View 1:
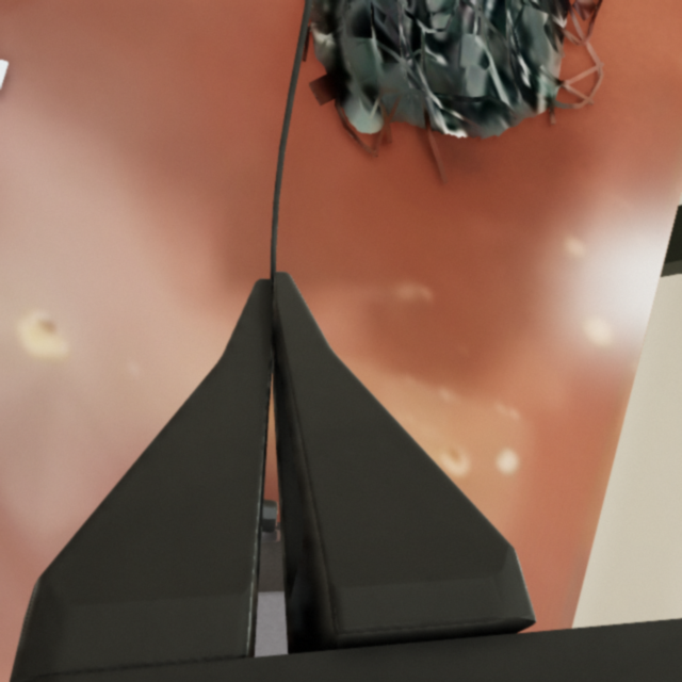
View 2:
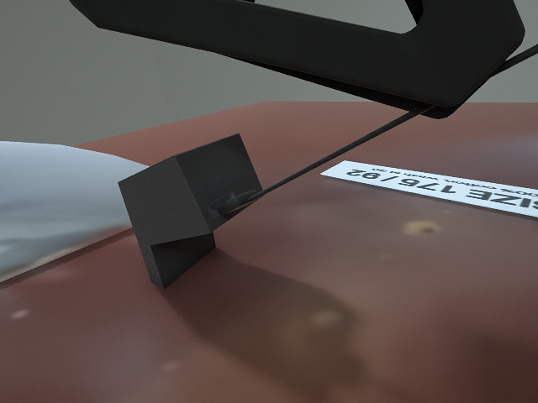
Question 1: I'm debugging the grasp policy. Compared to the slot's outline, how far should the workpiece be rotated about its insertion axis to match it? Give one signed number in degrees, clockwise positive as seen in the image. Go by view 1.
-9°
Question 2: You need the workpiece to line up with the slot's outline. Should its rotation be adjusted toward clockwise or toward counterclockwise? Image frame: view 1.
It should be adjusted toward counterclockwise.
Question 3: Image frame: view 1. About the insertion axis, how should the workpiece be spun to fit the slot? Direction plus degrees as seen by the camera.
CCW 9°
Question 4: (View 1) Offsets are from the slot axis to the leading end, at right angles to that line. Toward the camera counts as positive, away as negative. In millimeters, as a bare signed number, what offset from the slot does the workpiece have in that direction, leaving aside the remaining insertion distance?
-2
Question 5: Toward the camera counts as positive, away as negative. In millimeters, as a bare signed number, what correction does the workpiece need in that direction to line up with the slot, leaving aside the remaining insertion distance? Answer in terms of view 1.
2
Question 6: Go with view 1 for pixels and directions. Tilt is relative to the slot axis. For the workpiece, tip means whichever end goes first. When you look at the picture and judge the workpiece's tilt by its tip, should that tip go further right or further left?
The tip should go further right.
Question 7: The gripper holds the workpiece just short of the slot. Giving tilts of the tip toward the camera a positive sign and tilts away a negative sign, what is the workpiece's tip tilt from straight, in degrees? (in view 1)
-10°
